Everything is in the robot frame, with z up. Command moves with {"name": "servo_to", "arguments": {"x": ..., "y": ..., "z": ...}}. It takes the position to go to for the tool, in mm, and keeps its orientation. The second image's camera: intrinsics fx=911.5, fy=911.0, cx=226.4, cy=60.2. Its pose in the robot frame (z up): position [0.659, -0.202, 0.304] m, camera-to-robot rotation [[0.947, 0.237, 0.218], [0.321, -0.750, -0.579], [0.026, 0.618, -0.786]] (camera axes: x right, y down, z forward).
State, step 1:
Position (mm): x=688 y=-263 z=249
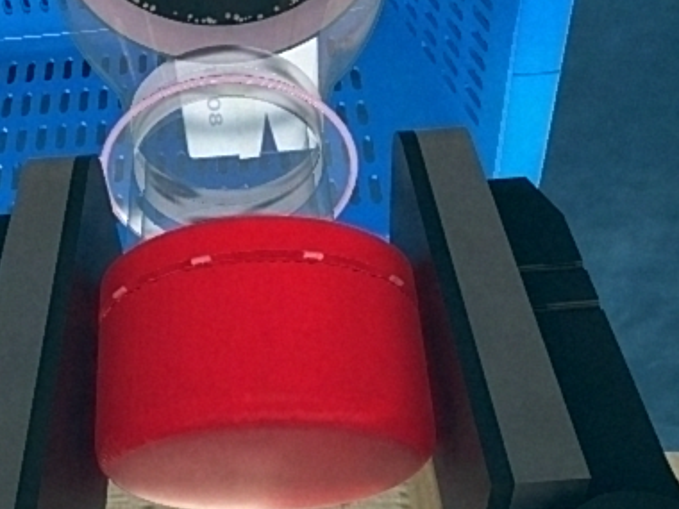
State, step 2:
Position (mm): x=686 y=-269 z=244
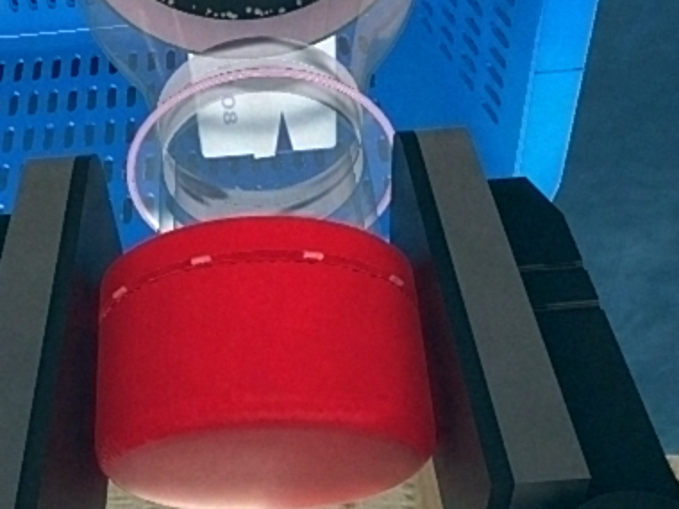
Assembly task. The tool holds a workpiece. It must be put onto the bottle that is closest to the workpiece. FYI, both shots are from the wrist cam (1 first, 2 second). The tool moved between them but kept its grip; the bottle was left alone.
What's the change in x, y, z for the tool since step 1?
x=-2 y=-6 z=-5
